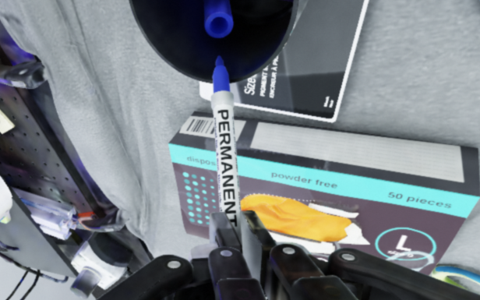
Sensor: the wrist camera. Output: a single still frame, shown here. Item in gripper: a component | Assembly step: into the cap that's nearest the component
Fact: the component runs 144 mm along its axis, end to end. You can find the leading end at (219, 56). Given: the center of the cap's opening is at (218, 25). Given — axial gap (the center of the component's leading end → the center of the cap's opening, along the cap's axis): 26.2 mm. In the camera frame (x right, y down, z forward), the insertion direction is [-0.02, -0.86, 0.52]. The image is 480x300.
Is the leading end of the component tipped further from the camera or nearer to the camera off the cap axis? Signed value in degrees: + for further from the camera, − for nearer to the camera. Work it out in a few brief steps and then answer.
Leading end at (219, 56)
50 mm back along its center line: (225, 147)
If it were straight, that would be at (226, 128)
The difference has a component of 22.7 px further from the camera
At about 1.43 px/mm, that's 22.7 / 1.43 = 15.9 mm
Its tail end leans asin(15.9 / 50) = 19° that way, so its leading end points nearer to the camera
So: -19

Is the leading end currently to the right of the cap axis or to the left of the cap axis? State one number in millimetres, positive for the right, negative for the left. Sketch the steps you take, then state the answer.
Leading end at (219, 56), cap at (218, 25)
Gap along the axis ≈ 26.2 mm
Pushed straight in, it lands at (216, 26)
Its miss has a component of 2.8 px to the left
Scale that way ≈ 1.82 px/mm
Offset = 2.8 / 1.82 = 1.5 mm
So: -1.5

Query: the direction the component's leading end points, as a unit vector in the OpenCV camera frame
[-0.05, -0.97, 0.22]
